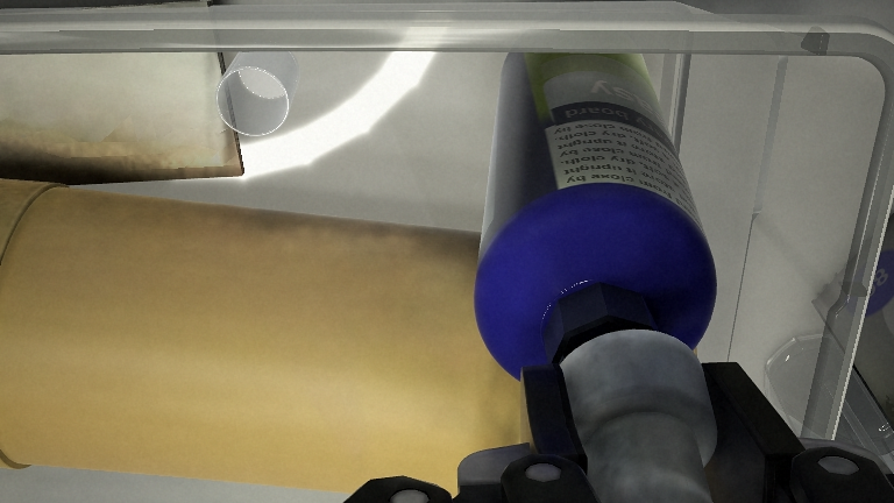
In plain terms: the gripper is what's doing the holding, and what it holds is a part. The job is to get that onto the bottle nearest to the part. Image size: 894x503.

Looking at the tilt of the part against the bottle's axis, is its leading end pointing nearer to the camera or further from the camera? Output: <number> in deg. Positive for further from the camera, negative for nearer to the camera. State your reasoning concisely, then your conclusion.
If it were straight, the part would be seen about 39° from end-on
It's seen about 45° from end-on
Its rear end leans 45 - 39 = 6° further from the camera, so its leading end points nearer to the camera
=> -6
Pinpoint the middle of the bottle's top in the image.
[608, 364]
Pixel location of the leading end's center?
[626, 386]
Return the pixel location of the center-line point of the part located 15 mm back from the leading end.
[641, 447]
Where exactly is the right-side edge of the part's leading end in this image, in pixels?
[702, 369]
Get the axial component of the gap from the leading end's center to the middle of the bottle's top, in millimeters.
7.3
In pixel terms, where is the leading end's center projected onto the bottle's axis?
[614, 388]
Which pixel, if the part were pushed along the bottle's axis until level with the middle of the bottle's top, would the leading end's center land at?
[619, 362]
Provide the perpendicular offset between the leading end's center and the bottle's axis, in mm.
2.1
